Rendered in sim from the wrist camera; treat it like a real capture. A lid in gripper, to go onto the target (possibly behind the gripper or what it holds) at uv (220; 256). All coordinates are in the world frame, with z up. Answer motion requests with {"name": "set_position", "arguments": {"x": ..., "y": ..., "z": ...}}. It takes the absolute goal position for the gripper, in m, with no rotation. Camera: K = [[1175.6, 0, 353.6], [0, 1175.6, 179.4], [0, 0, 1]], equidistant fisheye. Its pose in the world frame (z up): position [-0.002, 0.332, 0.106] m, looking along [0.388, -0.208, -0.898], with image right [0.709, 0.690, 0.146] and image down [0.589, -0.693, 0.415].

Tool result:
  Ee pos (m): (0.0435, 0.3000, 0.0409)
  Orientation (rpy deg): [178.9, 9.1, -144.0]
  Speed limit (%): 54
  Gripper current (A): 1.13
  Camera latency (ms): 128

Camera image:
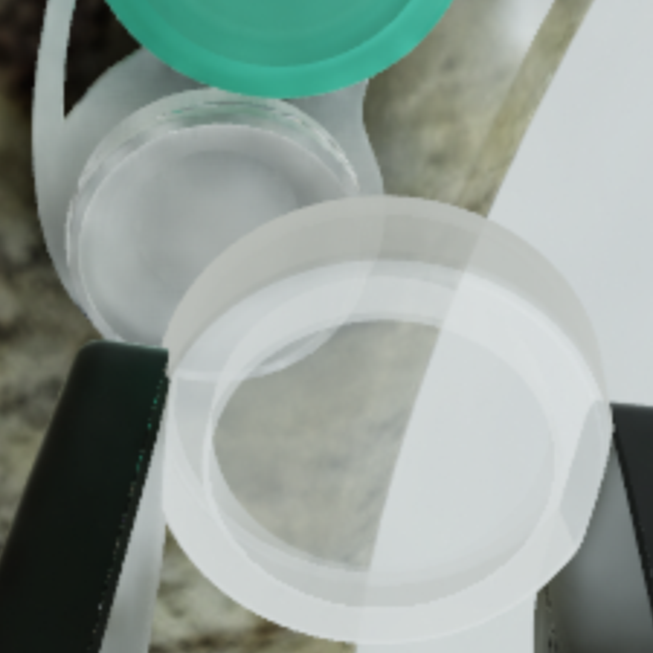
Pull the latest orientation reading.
[178.9, 9.1, -144.0]

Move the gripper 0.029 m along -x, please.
{"name": "set_position", "arguments": {"x": 0.0145, "y": 0.3000, "z": 0.0409}}

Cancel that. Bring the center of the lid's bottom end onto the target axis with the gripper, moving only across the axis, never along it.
{"name": "set_position", "arguments": {"x": 0.0365, "y": 0.2927, "z": 0.0409}}
